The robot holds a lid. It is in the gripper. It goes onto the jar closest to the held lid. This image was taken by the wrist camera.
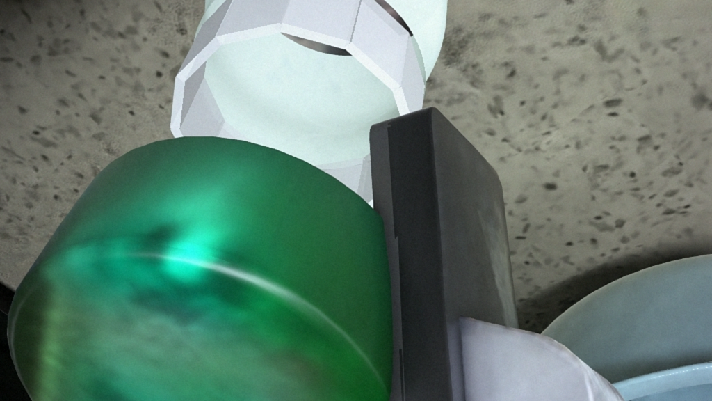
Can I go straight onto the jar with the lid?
Not yet. Swing the lid's back end 6 deg right, pivoting on its leading end. Shift the lid 1.9 mm to the far side. Then guide it straight on.
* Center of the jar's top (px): (292, 135)
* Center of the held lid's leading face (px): (247, 286)
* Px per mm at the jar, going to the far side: 5.4
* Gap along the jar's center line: 31.3 mm
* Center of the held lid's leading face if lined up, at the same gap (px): (244, 295)
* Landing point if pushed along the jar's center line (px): (295, 125)
